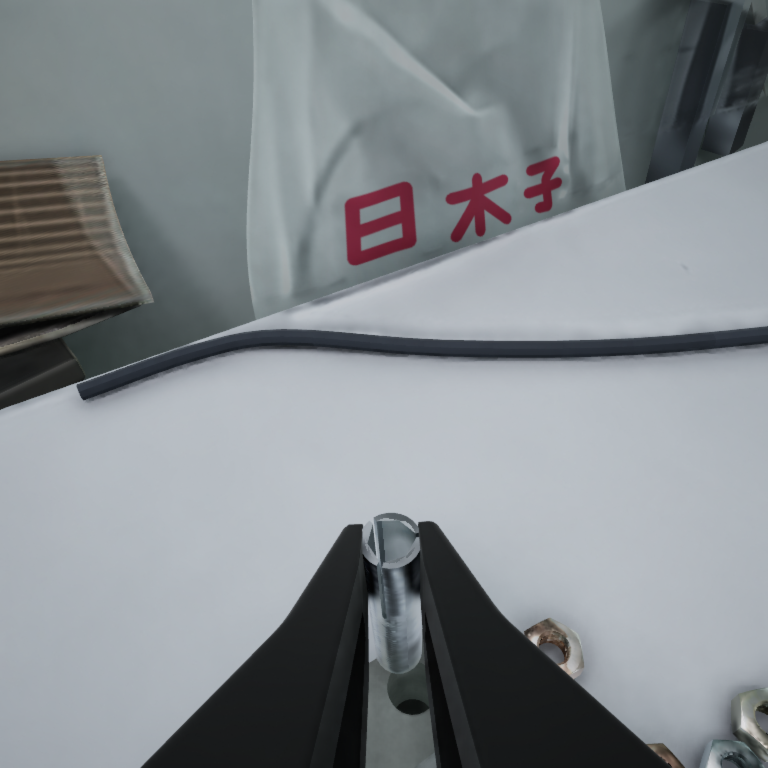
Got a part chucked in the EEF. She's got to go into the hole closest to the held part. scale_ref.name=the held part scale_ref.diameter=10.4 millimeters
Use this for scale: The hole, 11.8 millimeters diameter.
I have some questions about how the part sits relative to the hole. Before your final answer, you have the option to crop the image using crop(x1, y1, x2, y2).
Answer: crop(310, 530, 530, 750)
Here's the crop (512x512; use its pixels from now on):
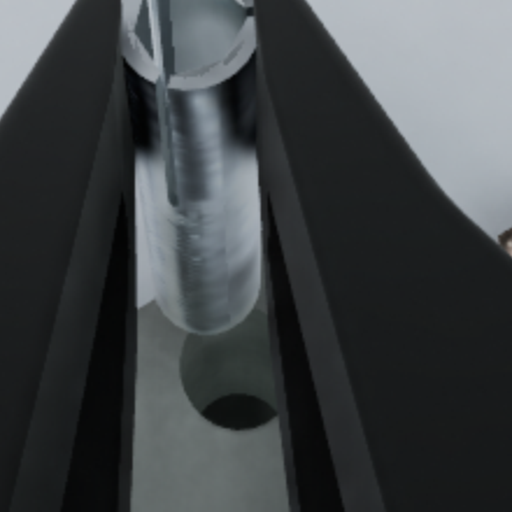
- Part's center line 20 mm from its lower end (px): (199, 186)
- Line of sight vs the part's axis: 21 deg
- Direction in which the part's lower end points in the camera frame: [0.05, 0.71, 0.71]
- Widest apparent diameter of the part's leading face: 112 px
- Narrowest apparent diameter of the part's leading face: 109 px
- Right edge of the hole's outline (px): (296, 363)
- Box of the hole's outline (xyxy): [179, 304, 296, 430]

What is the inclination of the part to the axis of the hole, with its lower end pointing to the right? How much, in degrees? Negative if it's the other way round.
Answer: 0

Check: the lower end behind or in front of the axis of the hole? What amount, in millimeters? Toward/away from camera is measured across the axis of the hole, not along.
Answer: 3.4 mm behind
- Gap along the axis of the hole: 14.3 mm
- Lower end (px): (206, 277)
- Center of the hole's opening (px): (238, 365)
